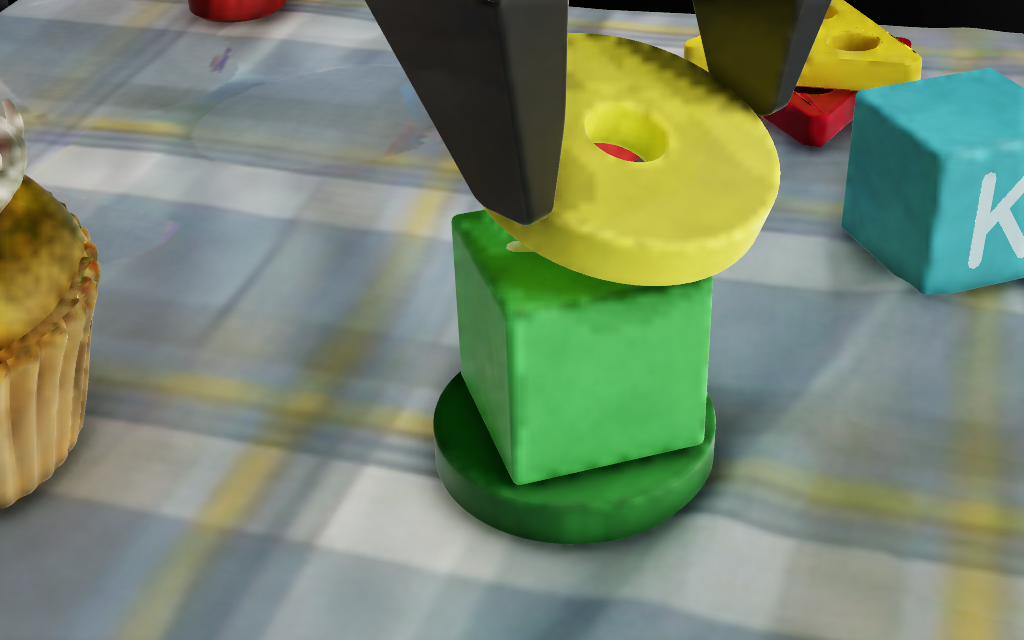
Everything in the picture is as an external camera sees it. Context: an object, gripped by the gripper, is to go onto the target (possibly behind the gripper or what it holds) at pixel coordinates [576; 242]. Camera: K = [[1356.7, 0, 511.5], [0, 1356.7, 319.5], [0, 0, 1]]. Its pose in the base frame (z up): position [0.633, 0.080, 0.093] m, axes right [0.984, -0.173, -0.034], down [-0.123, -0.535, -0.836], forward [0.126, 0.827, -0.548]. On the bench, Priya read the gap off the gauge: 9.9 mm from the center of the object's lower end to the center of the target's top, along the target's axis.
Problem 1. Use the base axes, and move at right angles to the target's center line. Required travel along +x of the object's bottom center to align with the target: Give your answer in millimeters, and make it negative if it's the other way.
-5.4
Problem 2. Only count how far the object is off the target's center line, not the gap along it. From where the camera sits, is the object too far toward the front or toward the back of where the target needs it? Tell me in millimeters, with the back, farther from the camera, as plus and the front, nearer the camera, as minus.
+2.2 mm
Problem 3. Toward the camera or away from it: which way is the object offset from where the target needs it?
Away
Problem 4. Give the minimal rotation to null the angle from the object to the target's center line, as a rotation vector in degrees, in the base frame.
[-16, -12, 0]
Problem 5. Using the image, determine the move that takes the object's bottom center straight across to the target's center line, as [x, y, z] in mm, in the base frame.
[-5.4, -1.0, 0.0]
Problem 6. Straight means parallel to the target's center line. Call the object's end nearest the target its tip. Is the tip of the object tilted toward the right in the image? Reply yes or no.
no
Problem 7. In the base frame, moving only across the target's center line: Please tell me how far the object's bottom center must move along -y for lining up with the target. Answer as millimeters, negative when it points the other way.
1.0
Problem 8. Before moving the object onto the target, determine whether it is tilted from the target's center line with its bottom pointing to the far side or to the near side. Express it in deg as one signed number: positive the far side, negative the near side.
14
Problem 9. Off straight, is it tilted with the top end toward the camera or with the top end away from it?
Top toward
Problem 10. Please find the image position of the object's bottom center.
[612, 173]
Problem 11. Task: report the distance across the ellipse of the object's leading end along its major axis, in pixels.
314
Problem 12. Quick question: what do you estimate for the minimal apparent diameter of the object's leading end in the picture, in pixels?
197
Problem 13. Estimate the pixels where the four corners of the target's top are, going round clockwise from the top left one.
[447, 212], [636, 179], [717, 274], [506, 316]
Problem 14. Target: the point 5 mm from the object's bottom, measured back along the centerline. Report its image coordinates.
[622, 146]
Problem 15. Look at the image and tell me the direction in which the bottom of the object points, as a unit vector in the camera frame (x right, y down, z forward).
[-0.22, 0.66, 0.72]
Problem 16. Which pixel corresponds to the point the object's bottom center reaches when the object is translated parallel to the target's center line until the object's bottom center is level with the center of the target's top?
[611, 234]
